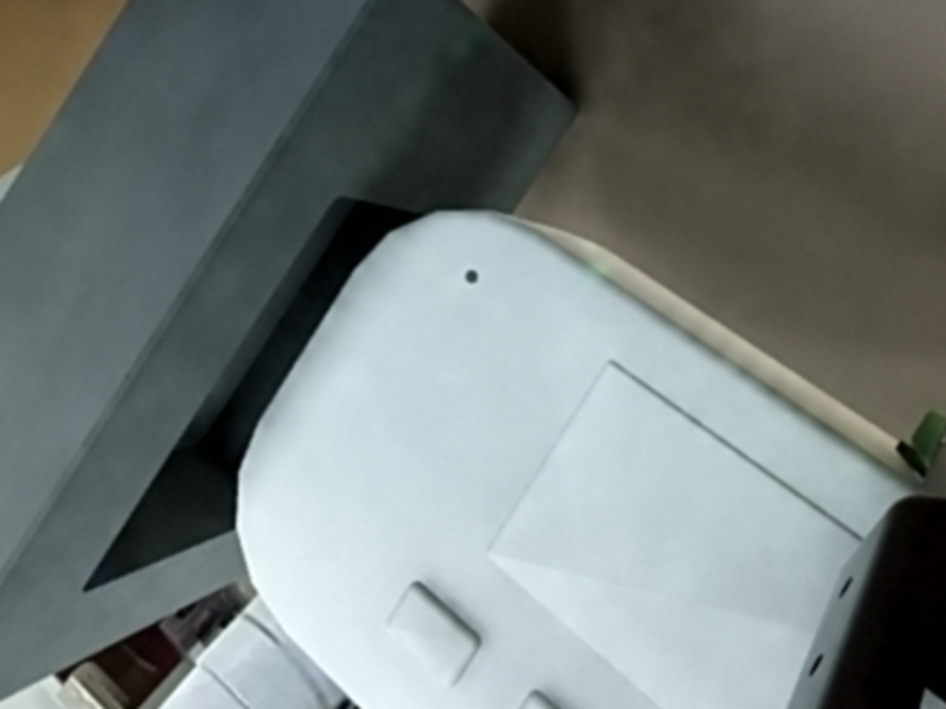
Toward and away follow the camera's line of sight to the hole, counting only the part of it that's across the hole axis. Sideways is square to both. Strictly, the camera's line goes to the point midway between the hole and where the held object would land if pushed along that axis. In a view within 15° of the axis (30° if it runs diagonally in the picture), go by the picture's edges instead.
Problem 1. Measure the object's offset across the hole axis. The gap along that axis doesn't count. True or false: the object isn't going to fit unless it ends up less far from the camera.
True

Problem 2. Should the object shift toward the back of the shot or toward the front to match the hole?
Toward the front

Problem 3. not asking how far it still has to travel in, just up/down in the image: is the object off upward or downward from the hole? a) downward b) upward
b

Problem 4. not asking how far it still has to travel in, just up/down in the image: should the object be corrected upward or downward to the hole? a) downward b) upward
a
